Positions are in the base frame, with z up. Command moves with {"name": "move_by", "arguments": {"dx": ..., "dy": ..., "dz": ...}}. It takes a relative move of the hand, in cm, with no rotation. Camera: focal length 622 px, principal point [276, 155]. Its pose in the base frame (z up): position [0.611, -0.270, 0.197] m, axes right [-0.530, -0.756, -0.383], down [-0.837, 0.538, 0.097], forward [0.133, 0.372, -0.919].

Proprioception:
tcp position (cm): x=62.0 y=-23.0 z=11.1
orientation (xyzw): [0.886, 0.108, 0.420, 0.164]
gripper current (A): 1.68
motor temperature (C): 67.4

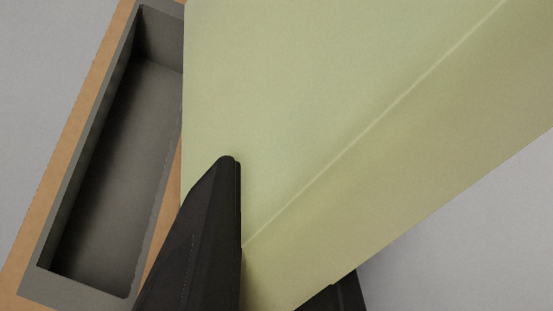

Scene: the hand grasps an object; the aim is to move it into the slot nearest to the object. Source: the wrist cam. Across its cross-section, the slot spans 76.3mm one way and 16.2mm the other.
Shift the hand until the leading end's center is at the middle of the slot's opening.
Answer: {"name": "move_by", "arguments": {"dx": 1.4, "dy": 1.5, "dz": -0.4}}

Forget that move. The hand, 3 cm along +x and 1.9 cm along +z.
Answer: {"name": "move_by", "arguments": {"dx": 3.0, "dy": 0.0, "dz": 1.9}}

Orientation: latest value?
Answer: [0.886, 0.108, 0.420, 0.164]
